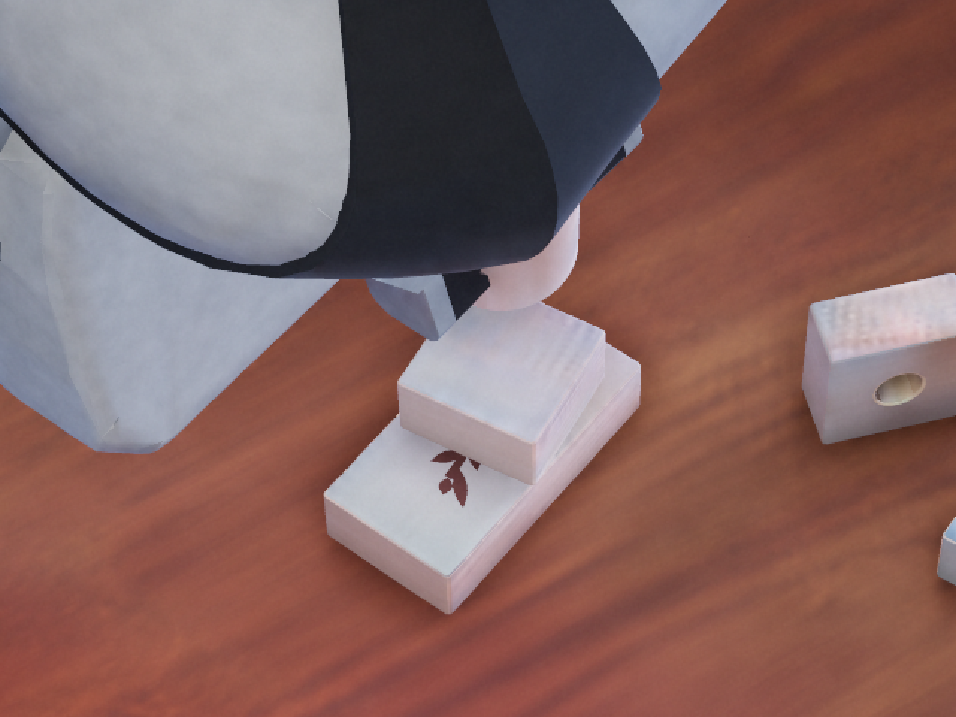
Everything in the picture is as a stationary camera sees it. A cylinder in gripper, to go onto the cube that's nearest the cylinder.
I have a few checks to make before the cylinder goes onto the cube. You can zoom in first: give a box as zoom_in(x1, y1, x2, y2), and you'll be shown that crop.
zoom_in(240, 40, 690, 490)
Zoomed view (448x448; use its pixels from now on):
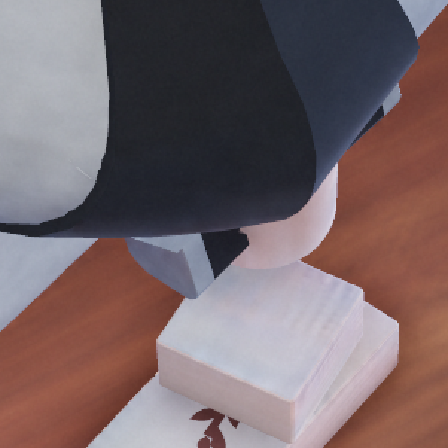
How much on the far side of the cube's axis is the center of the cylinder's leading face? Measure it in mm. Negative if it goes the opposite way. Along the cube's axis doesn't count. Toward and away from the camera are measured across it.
16
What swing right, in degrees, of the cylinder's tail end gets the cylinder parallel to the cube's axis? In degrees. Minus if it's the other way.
0
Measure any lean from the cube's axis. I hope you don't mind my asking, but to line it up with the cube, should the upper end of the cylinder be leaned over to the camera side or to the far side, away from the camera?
Far side
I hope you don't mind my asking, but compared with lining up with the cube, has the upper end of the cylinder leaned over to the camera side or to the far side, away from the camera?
Camera side
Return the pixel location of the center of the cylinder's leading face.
(259, 202)
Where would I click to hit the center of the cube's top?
(260, 314)
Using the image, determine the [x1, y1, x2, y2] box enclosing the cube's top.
[153, 228, 366, 403]
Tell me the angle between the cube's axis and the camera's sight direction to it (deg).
34
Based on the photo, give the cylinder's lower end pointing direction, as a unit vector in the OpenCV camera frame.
[0.01, 0.46, 0.89]
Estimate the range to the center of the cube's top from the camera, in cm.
70.8 cm
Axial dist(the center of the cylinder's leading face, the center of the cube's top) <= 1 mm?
No
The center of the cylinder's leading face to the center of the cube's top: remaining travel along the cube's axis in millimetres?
14 mm
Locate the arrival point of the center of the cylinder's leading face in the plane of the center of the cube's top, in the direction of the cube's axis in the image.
(260, 246)
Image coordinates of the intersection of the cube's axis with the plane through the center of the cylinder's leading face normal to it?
(259, 271)
